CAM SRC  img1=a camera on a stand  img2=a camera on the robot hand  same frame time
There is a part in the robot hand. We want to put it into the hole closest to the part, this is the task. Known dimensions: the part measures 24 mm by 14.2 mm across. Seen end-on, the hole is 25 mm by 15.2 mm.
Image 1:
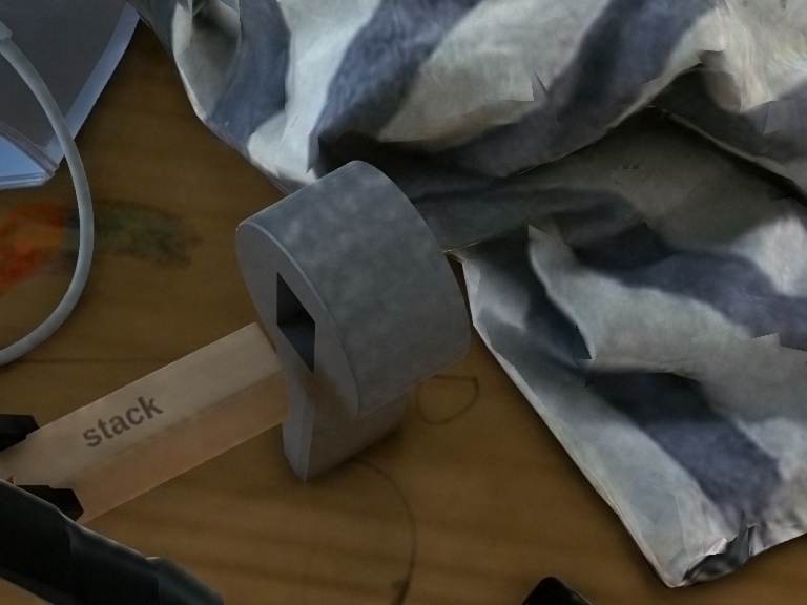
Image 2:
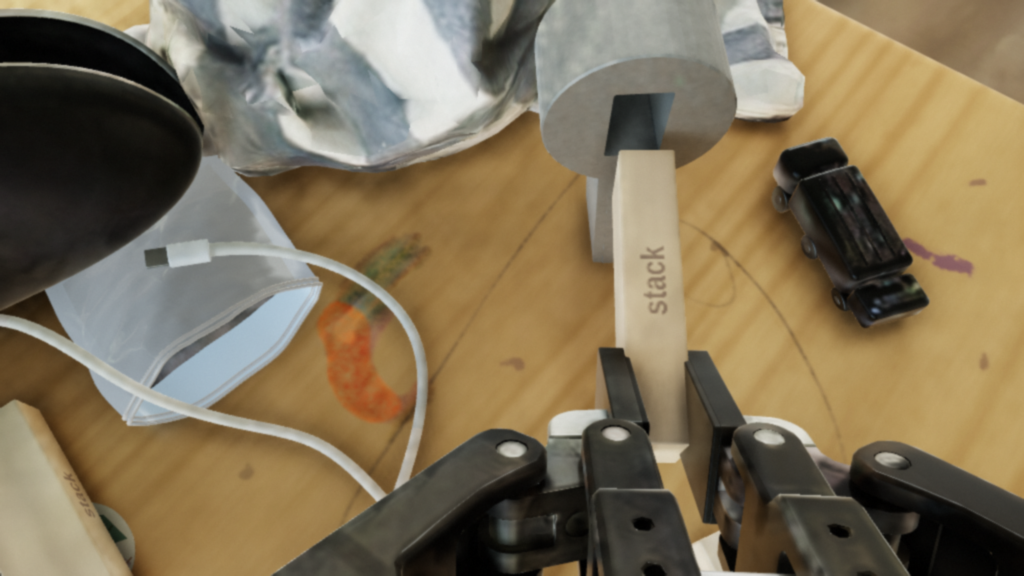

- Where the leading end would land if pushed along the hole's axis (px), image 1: [299, 355]
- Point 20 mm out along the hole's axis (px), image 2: [647, 190]
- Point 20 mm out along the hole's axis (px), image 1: [218, 367]
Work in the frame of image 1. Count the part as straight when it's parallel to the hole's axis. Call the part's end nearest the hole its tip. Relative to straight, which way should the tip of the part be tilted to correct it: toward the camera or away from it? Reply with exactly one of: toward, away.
away
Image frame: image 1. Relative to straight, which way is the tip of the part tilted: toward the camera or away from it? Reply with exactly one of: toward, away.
toward
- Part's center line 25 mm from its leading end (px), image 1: [174, 420]
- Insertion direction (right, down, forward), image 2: [-0.04, -0.90, 0.43]
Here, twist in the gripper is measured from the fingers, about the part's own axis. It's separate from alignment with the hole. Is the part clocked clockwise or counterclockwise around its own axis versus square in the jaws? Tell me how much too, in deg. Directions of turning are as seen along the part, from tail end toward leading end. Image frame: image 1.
2 degrees counterclockwise
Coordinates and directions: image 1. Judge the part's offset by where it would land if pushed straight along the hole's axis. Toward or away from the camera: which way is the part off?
Away from the camera
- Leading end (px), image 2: [641, 174]
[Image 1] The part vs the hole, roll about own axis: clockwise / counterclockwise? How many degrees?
2 degrees counterclockwise
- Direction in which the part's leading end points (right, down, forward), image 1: [0.87, -0.44, 0.24]
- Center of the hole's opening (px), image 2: [637, 126]
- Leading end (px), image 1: [274, 370]
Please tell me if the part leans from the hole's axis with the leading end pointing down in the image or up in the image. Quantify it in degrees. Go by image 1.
3 degrees down
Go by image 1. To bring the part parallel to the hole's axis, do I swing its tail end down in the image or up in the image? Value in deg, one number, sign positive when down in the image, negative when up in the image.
3
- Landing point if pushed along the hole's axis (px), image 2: [638, 153]
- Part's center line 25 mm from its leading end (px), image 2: [645, 256]
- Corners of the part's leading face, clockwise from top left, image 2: [618, 148], [674, 148], [661, 196], [611, 196]
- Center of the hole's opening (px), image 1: [295, 323]
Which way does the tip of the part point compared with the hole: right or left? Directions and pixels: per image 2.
Right
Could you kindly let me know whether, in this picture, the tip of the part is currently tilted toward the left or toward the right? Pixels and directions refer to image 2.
The tip is tilted toward the right.
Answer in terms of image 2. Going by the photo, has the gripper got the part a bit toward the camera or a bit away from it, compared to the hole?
A bit away from the camera, 12.2 mm.
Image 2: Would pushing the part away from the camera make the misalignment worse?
Yes
